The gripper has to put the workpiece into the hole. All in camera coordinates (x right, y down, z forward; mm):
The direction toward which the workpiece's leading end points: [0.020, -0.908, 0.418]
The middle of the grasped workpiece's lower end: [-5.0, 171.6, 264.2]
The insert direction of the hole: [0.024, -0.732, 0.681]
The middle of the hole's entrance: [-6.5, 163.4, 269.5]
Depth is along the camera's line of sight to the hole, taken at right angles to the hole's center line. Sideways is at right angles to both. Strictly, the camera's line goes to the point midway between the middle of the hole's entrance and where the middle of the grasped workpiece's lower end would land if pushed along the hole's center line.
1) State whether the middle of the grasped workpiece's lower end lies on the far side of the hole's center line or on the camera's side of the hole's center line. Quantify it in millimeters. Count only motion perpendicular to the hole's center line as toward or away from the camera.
1.6 mm to the far side
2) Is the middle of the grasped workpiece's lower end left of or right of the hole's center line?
right
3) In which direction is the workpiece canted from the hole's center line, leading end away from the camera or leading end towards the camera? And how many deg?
18.2° towards
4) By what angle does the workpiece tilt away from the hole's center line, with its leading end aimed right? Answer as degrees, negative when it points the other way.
-0.6
